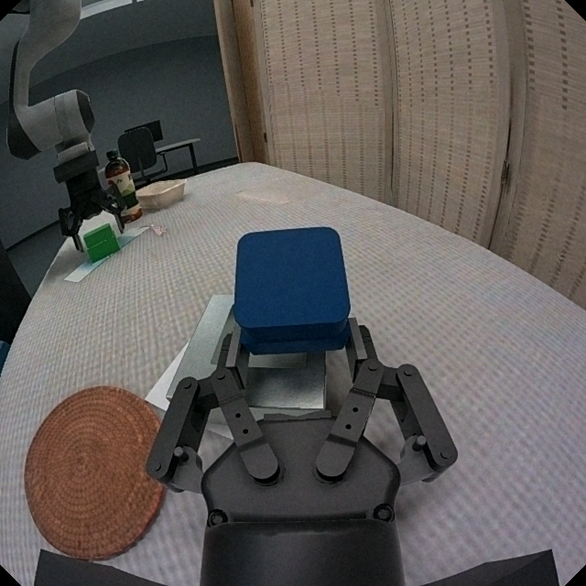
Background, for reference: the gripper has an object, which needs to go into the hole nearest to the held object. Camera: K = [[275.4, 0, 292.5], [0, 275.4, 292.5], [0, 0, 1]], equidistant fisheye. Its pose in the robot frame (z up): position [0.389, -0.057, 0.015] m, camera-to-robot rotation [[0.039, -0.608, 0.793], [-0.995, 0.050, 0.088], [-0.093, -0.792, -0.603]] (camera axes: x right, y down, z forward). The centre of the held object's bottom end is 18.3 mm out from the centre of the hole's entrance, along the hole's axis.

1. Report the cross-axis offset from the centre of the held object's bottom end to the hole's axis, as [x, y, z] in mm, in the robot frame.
[-3.0, 25.6, 0.0]
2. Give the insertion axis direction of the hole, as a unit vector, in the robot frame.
[0.00, 0.00, -1.00]
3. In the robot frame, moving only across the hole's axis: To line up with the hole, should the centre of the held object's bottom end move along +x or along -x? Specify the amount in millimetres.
-x, 3 mm
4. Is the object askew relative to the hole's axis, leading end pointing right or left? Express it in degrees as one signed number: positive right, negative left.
3
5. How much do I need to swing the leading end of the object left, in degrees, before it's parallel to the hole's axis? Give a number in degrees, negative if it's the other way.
3
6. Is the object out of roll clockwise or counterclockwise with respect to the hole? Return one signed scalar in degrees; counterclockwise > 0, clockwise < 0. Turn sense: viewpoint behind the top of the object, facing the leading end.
6
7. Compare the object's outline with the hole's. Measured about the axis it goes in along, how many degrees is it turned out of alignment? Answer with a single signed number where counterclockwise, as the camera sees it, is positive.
+6 degrees
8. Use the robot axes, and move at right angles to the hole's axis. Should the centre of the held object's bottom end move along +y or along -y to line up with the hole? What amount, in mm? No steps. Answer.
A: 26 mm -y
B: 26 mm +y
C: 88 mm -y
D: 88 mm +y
B
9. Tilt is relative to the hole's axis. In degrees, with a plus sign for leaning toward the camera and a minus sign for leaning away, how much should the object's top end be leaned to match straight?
-28°
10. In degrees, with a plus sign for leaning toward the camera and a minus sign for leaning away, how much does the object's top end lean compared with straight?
+28°
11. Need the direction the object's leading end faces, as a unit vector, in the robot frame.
[0.47, 0.04, -0.88]
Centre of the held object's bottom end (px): (295, 309)
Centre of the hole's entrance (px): (263, 331)
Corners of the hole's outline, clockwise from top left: (232, 303), (310, 302), (305, 368), (209, 364)
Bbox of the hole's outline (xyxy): [209, 302, 310, 368]
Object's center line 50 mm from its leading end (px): (290, 276)
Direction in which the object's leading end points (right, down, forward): [0.06, 0.42, 0.91]
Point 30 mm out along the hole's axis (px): (256, 301)
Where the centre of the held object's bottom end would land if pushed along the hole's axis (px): (297, 327)
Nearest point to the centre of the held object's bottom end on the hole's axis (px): (259, 313)
